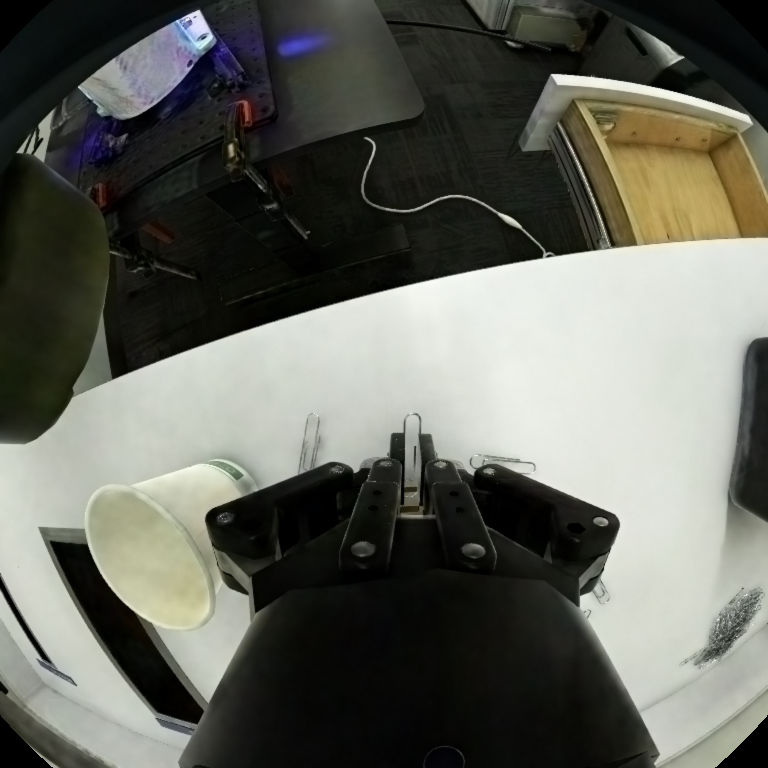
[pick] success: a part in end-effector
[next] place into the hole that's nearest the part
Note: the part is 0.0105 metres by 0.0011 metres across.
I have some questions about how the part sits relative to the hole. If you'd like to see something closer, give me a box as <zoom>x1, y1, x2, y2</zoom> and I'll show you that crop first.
<zoom>350, 410, 460, 520</zoom>
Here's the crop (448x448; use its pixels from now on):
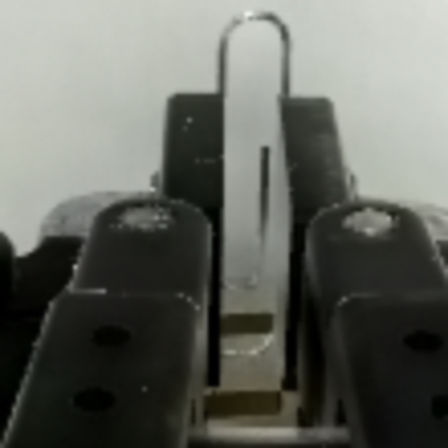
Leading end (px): (242, 360)
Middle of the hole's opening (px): (227, 404)
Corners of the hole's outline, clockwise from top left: (172, 394), (282, 388), (284, 414), (171, 420)
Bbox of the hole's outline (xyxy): [171, 388, 284, 420]
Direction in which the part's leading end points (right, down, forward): [0.00, 0.98, 0.21]
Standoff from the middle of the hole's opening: 0.0072 m
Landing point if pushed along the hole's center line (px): (244, 401)
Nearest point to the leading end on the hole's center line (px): (225, 363)
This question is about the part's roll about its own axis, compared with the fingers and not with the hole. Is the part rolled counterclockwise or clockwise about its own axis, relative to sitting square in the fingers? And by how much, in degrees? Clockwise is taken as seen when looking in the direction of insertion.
Counterclockwise, 11°
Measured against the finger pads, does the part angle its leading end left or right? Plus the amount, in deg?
0°
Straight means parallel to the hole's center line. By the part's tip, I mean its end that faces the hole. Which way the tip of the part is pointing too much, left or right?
It points too much to the left.
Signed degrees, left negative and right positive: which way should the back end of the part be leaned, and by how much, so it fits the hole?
-4°
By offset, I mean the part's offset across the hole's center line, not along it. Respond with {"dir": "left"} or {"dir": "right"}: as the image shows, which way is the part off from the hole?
{"dir": "right"}
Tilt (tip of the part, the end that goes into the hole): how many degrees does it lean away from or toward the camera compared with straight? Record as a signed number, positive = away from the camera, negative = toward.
-6°
